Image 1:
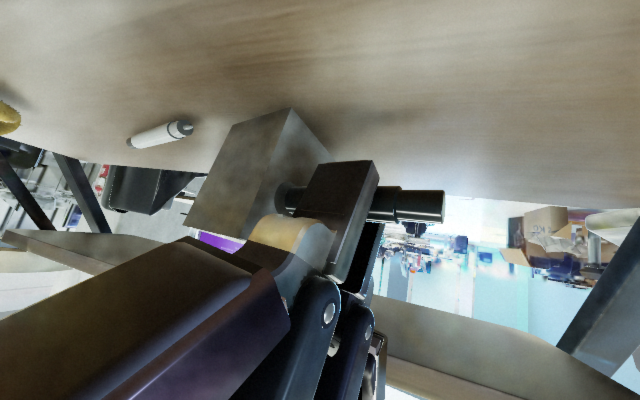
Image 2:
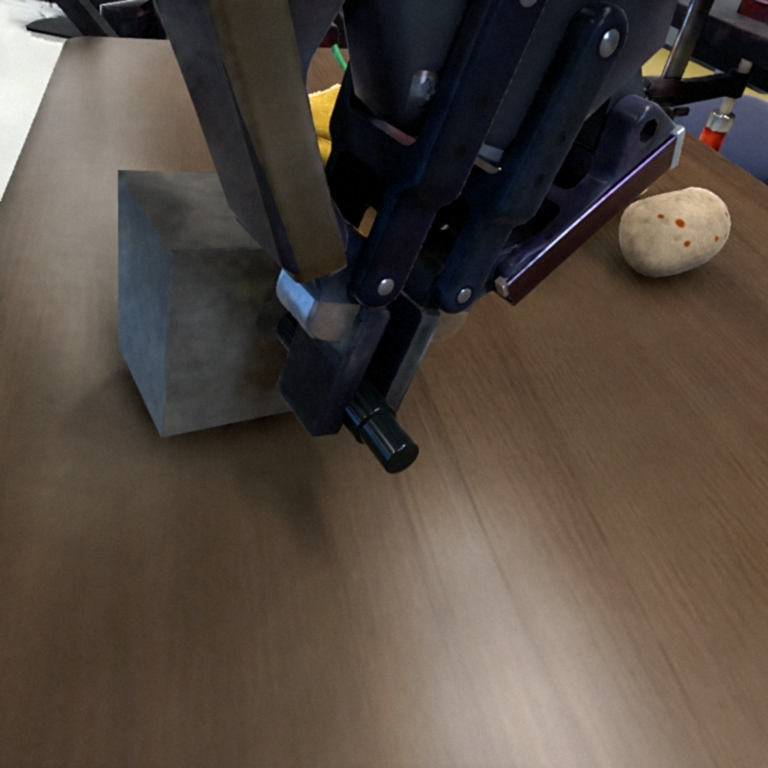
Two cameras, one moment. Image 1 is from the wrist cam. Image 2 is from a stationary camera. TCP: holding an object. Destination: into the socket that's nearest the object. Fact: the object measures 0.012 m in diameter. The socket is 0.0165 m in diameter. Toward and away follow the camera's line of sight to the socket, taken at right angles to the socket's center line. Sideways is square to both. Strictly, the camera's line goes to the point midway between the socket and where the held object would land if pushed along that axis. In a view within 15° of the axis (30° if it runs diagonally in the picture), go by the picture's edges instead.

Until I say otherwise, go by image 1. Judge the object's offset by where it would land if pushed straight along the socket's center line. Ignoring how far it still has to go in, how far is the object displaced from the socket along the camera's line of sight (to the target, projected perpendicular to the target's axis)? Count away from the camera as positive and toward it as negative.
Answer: -1.5 mm
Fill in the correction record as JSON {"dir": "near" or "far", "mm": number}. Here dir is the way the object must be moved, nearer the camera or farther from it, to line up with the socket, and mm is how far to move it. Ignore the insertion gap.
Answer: {"dir": "far", "mm": 1.5}
